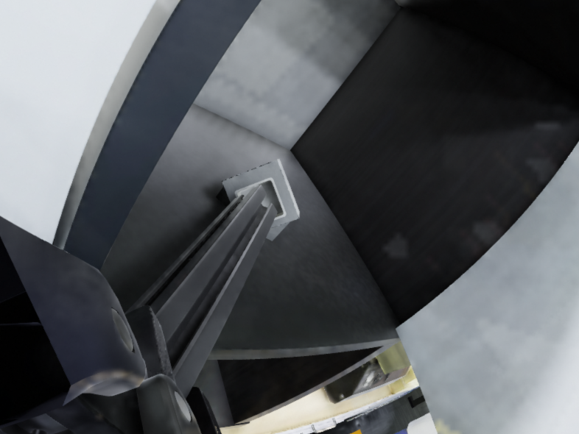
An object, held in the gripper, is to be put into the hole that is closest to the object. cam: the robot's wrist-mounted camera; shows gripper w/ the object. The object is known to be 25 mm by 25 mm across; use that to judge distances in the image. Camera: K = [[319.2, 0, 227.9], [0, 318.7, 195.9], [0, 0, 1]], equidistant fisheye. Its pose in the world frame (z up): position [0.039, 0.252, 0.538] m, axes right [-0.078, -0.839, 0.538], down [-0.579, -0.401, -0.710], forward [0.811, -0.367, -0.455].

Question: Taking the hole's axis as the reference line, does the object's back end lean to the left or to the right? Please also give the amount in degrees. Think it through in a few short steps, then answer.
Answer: Leading end at (255, 206)
50 mm back along its center line: (238, 231)
If it were straight, that would be at (243, 220)
The difference has a component of 6.0 px to the left
At about 1.65 px/mm, that's 6.0 / 1.65 = 3.6 mm
Its back end leans asin(3.6 / 50) = 4° that way, so its leading end points to the right
So: Left, 4 deg
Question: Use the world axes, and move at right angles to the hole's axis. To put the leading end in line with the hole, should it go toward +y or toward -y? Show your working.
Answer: Move to the right ≈ 1.9 mm, along [-0.27, -0.75, 0.60]
Move toward the bottom of the picture ≈ 0.2 mm, along [-0.46, -0.45, -0.77]
y: 1.9 × -0.75 + 0.2 × -0.45 = -1.5 mm
So: -y
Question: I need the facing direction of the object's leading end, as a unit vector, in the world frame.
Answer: [0.88, -0.47, -0.07]
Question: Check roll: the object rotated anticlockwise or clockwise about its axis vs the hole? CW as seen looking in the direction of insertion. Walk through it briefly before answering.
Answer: Across its leading end, its midline runs from (246, 191) to (264, 220)
Matched to the hole, that would run from (249, 190) to (261, 221)
So it's rolled about 9° anticlockwise
So: Anticlockwise
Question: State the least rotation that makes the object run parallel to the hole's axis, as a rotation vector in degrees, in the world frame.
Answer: [4, 8, -2]
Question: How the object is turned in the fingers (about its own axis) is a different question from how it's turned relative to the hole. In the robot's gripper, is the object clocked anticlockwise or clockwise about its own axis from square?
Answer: Anticlockwise
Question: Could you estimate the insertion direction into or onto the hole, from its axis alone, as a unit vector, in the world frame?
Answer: [0.85, -0.49, -0.22]
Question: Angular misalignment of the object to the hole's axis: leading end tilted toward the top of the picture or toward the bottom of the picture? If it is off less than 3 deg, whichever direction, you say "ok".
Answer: Up
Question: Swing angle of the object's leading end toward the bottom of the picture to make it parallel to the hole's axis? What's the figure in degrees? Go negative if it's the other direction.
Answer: 8
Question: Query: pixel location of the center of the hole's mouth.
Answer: (260, 203)
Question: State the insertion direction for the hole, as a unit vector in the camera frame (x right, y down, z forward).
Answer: [0.22, -0.14, 0.97]
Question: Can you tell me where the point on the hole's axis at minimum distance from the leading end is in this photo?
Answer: (258, 206)
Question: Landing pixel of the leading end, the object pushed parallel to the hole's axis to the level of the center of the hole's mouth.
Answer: (258, 203)
